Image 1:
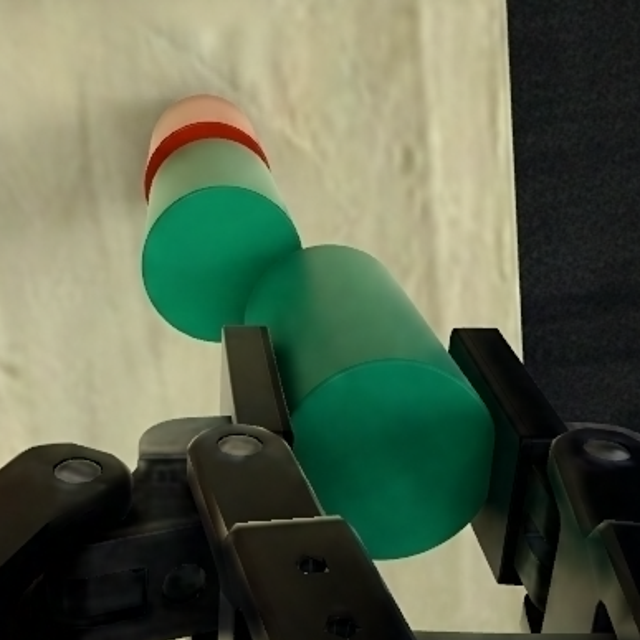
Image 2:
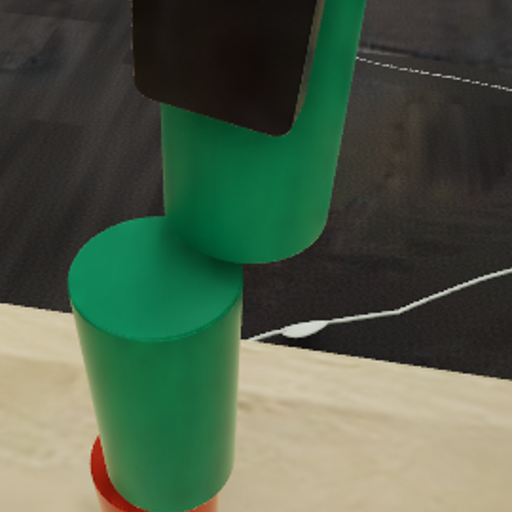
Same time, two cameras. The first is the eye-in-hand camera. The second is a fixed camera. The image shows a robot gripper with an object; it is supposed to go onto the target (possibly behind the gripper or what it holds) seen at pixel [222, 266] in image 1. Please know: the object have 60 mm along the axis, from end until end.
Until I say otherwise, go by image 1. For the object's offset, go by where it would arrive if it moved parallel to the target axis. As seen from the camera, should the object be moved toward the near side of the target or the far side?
near
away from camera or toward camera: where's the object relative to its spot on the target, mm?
away from camera, 14.9 mm
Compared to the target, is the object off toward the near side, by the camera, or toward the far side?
Toward the far side, 14.9 mm.
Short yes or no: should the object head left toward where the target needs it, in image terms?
Yes
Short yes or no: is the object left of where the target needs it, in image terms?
No
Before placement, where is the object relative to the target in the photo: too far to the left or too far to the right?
It's too far to the right.
